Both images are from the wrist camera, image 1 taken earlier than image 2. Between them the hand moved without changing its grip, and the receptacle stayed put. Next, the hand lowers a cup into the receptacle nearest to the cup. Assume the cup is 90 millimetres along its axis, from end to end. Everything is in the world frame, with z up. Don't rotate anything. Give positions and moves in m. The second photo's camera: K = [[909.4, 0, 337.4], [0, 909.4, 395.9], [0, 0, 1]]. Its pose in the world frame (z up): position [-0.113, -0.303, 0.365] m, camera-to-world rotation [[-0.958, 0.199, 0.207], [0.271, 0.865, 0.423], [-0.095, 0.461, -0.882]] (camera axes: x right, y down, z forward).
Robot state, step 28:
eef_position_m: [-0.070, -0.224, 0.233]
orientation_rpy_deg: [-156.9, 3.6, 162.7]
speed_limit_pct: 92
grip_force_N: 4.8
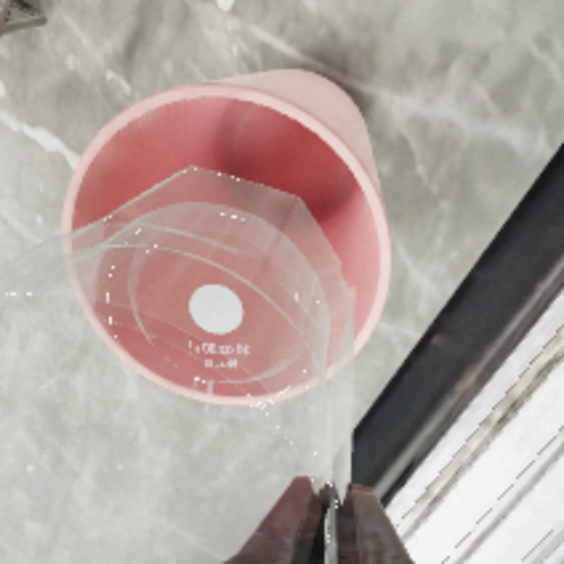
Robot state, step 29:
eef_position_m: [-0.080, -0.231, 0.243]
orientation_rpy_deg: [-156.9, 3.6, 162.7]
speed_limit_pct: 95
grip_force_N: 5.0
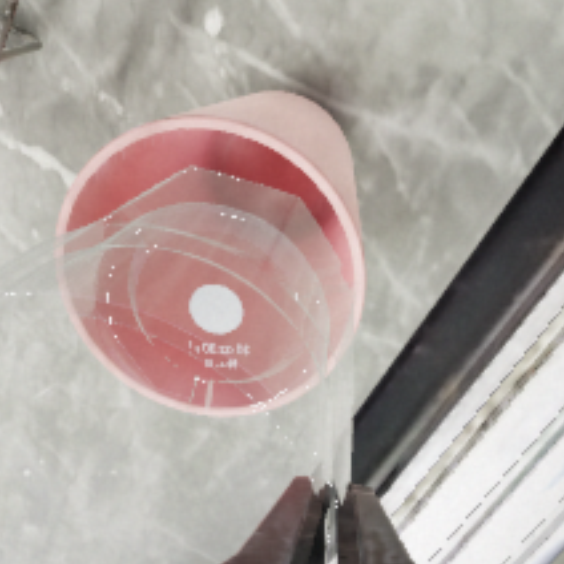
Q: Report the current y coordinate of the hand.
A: -0.231 m
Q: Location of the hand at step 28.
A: [-0.070, -0.224, 0.233]
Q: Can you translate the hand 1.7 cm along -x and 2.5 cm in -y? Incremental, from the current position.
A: [-0.017, -0.025, 0.000]
